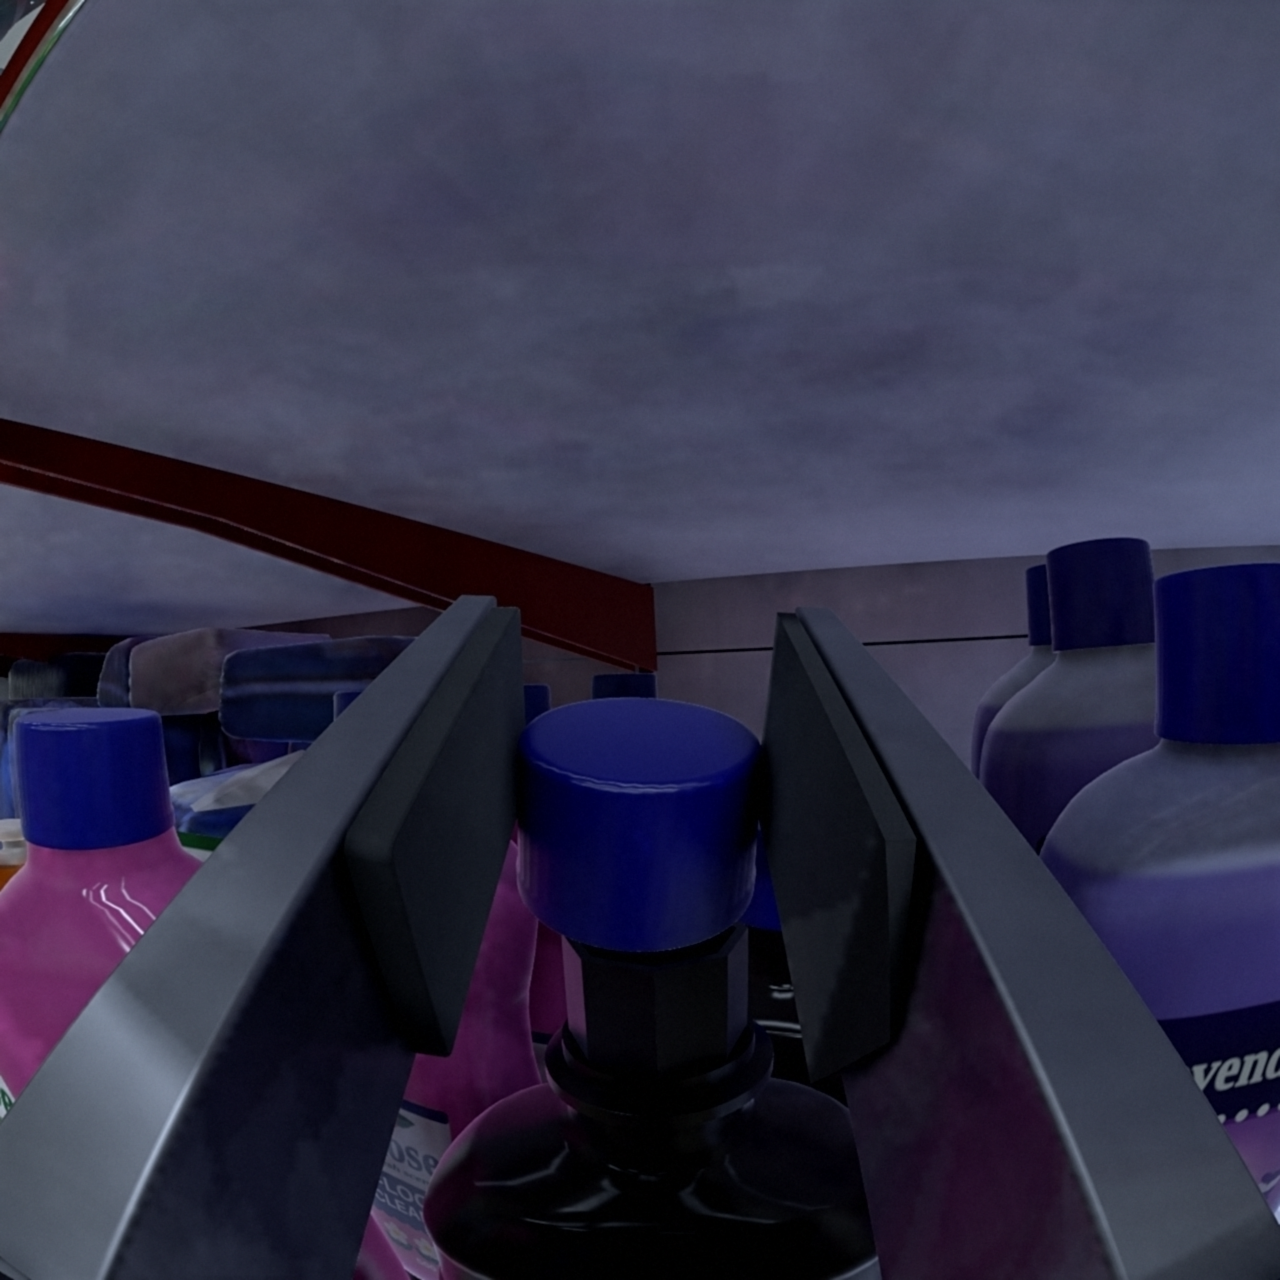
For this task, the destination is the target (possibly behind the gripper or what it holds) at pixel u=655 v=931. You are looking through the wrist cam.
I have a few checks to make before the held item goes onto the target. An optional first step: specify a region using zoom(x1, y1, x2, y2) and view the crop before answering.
zoom(410, 620, 810, 1020)
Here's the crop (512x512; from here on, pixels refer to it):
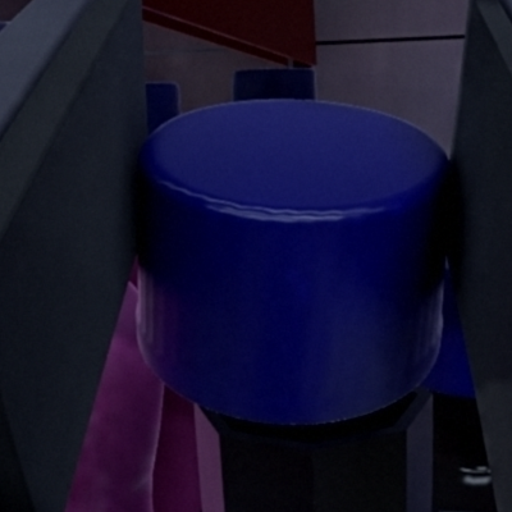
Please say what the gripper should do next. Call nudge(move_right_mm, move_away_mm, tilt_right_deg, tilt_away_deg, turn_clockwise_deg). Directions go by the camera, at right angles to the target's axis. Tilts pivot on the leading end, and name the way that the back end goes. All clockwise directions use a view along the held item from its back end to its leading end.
nudge(2.1, 0.4, -4, 16, 0)
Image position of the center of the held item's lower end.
(288, 330)
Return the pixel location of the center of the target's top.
(313, 398)
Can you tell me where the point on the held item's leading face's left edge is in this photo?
(139, 323)
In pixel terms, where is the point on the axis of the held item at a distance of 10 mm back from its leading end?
(292, 238)
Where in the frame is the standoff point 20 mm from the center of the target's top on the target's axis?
(306, 199)
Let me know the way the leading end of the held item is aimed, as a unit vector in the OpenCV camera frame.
[-0.03, 0.97, 0.23]
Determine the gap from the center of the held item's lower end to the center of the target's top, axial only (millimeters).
7.4 mm
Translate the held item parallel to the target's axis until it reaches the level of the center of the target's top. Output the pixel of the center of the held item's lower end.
(291, 400)
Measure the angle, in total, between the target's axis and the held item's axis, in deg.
17°
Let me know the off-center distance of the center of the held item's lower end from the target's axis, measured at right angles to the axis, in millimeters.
2.2 mm
